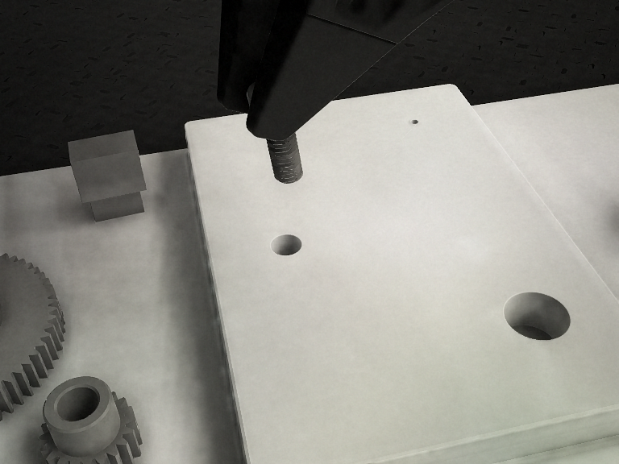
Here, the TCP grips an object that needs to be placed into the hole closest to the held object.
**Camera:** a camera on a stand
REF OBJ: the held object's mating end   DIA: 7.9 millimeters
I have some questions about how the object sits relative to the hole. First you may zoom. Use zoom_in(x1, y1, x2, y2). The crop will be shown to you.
zoom_in(180, 100, 380, 300)
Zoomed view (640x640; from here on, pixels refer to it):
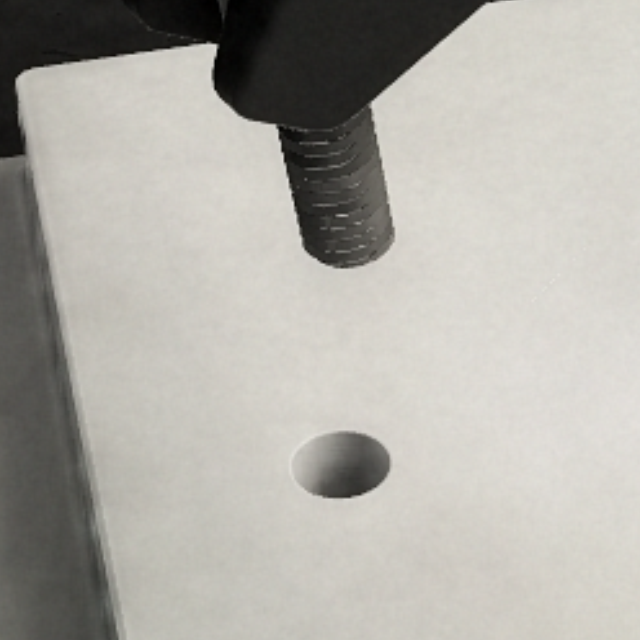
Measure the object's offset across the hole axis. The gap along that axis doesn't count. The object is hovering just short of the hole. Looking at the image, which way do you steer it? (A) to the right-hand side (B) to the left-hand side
B
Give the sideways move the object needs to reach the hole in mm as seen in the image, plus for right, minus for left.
-2 mm
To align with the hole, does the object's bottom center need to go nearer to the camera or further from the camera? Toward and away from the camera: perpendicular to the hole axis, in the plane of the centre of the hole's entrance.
Nearer
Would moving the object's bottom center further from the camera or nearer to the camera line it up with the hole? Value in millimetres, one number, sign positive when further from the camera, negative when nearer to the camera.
-1
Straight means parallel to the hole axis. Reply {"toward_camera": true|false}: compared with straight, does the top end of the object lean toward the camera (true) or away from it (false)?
{"toward_camera": true}
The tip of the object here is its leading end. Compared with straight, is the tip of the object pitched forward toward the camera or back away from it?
The tip is pitched back away from the camera.
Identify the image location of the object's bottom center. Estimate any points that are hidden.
(349, 239)
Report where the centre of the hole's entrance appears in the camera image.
(340, 463)
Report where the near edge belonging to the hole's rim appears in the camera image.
(342, 497)
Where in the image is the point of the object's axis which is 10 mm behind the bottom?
(330, 148)
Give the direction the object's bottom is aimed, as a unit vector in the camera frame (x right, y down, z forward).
[0.14, 0.70, 0.70]
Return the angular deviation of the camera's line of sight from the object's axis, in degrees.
50
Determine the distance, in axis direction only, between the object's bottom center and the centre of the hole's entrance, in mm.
25
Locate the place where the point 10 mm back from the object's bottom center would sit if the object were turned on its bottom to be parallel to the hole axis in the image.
(344, 143)
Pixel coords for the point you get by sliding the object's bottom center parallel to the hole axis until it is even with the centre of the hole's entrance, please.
(361, 453)
